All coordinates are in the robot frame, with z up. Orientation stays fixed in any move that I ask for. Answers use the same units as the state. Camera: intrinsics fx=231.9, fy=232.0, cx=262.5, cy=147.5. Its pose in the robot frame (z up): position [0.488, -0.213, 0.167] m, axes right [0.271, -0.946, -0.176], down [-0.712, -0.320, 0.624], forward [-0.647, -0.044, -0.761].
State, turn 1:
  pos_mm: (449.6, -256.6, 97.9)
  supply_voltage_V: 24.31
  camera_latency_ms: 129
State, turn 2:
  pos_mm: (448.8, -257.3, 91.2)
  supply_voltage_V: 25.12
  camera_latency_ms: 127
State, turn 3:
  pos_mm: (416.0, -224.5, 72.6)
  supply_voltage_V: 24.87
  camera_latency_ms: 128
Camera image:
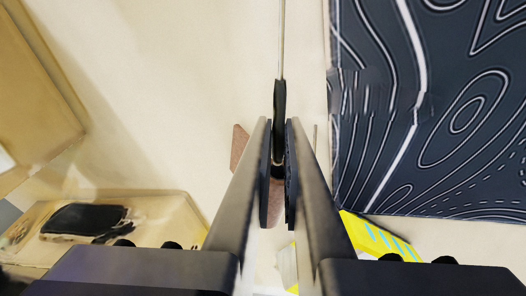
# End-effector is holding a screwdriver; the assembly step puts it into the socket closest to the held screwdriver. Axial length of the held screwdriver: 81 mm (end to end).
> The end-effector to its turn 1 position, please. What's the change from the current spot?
(33.6, -32.1, 25.3)
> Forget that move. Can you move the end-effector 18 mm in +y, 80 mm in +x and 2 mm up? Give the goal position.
(496.0, -206.5, 74.6)
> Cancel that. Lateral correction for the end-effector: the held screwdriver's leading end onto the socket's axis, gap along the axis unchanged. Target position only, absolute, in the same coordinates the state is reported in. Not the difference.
(416.2, -226.4, 72.7)
